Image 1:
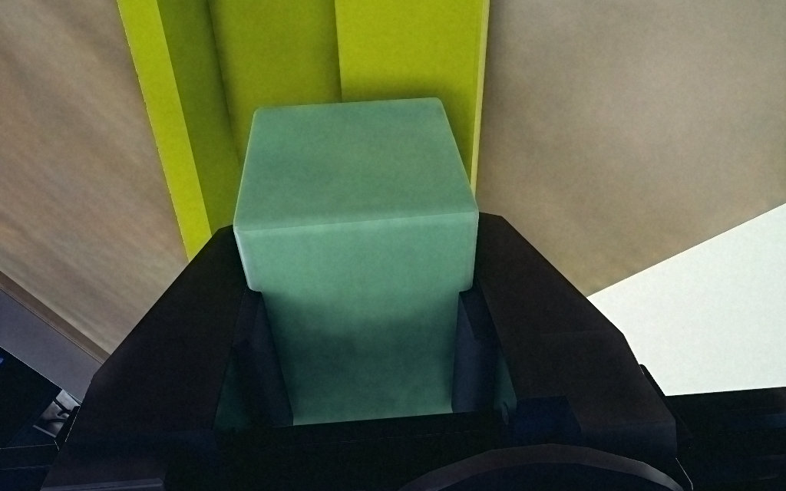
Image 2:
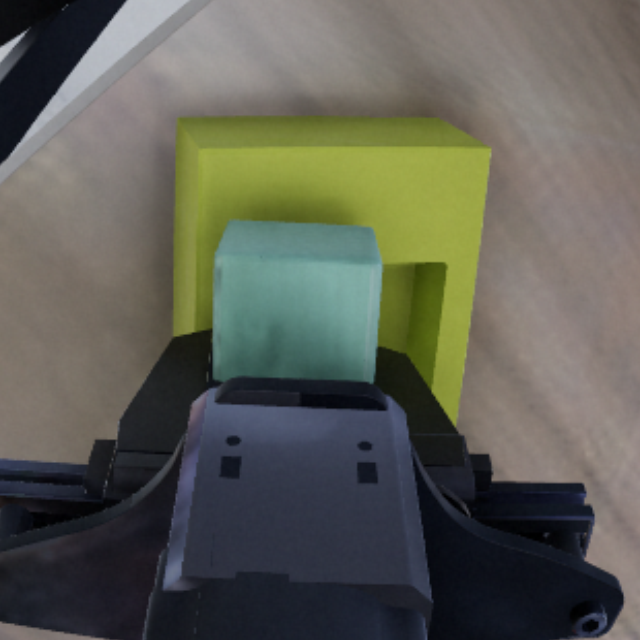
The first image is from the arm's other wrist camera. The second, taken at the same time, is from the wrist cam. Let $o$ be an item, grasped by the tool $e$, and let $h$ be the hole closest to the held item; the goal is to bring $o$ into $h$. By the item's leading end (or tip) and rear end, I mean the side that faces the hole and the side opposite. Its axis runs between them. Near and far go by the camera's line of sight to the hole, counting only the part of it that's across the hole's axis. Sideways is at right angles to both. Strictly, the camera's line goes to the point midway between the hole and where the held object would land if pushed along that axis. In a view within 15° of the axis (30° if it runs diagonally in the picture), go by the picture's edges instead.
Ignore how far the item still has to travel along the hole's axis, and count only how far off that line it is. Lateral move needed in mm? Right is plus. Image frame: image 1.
-24 mm
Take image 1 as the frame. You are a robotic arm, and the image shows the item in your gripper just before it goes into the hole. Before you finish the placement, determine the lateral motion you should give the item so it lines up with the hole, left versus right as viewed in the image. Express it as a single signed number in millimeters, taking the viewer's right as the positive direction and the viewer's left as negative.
-24 mm
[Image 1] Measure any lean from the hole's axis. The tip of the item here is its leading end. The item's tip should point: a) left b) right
b
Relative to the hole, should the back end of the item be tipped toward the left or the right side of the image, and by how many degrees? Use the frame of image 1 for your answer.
Toward the left side, 16 degrees
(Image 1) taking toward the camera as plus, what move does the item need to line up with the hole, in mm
+1 mm
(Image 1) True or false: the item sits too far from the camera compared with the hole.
True
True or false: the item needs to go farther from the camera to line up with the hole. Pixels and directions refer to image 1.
False
